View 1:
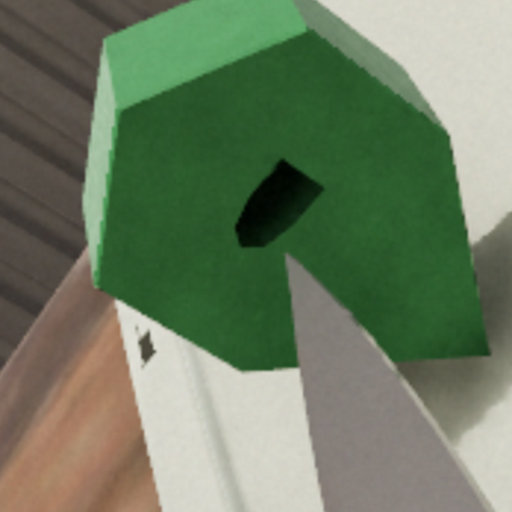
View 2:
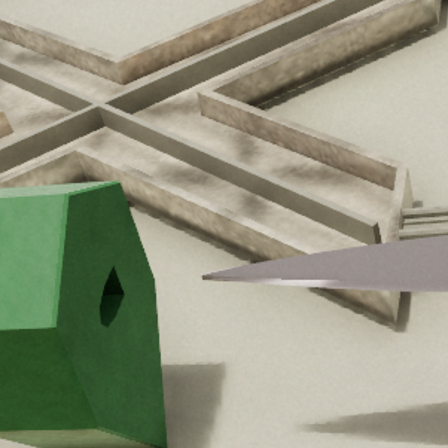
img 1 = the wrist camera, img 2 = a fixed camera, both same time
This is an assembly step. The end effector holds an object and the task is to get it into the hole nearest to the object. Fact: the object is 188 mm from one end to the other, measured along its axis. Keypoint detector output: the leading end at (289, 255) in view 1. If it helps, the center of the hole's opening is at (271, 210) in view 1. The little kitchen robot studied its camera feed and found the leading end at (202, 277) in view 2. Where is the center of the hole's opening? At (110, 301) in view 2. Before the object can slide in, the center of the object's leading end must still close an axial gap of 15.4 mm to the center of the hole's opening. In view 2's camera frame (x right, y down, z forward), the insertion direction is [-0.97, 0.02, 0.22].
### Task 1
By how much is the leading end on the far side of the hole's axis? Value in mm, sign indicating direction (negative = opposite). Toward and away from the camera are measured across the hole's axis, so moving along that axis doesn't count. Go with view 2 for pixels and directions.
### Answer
-0.4
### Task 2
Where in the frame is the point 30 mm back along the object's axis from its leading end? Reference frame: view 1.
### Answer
(359, 435)
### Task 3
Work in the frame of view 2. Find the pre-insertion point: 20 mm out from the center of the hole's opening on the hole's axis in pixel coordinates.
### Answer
(232, 295)
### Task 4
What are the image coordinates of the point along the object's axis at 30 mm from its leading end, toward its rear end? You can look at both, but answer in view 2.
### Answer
(395, 268)
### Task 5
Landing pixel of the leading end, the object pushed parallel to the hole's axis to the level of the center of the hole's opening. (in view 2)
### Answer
(108, 281)
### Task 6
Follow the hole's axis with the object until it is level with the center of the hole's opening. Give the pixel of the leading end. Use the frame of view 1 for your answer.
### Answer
(262, 186)
